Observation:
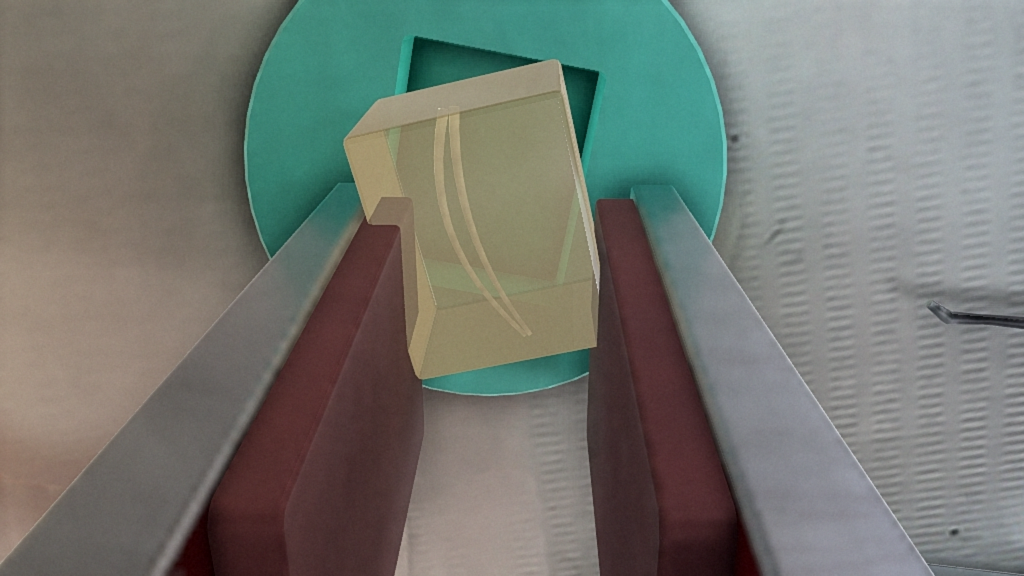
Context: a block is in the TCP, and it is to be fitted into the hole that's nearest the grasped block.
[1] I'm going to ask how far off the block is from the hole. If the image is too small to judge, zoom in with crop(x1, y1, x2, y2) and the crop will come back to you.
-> crop(280, 0, 780, 500)
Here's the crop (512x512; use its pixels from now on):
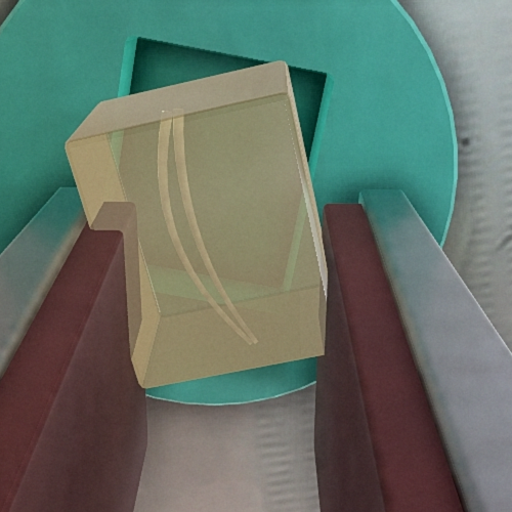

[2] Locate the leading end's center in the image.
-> (218, 195)

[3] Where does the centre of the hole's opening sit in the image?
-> (209, 181)

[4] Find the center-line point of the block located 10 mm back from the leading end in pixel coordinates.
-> (212, 234)

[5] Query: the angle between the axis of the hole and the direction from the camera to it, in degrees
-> 11°

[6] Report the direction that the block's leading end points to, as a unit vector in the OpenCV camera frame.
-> [0.03, -0.40, 0.91]

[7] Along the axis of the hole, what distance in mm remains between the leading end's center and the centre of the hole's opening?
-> Can't tell exactly from nearly end-on: probably 0 to 9 mm. A side view would settle it.

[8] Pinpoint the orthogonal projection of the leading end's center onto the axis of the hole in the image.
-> (207, 189)

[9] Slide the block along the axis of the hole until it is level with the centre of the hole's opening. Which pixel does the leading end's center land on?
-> (220, 187)

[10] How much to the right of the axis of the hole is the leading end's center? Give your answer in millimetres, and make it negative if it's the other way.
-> 1

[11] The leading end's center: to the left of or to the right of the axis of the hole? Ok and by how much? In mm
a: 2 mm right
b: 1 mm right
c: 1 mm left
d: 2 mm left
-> b

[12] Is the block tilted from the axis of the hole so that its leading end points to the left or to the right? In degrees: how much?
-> right, 1°

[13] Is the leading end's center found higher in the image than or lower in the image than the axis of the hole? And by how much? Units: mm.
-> lower, 1 mm

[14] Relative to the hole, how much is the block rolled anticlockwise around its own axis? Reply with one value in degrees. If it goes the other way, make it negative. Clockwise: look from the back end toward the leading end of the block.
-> 23

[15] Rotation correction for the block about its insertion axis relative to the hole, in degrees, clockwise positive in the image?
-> +23

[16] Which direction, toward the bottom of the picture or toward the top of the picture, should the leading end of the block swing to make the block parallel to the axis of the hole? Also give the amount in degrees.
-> down, 6°
